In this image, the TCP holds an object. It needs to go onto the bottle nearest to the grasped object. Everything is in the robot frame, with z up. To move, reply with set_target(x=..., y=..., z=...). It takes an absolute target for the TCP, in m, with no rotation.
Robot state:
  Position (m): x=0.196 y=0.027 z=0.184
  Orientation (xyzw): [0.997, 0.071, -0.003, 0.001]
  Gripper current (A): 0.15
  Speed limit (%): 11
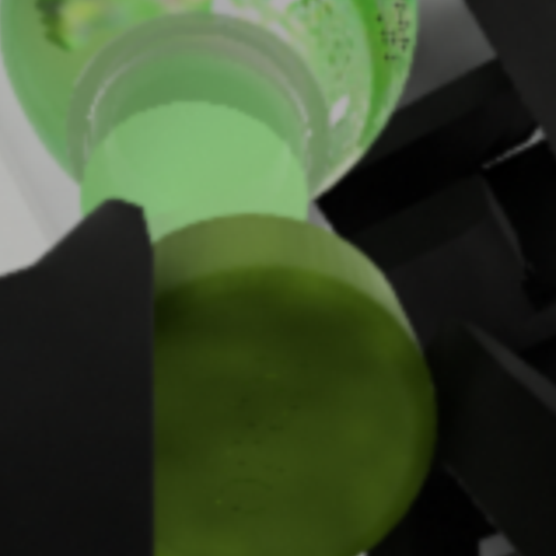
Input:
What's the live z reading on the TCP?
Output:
0.184
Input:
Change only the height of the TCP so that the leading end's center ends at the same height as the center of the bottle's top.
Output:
set_target(x=0.196, y=0.027, z=0.151)
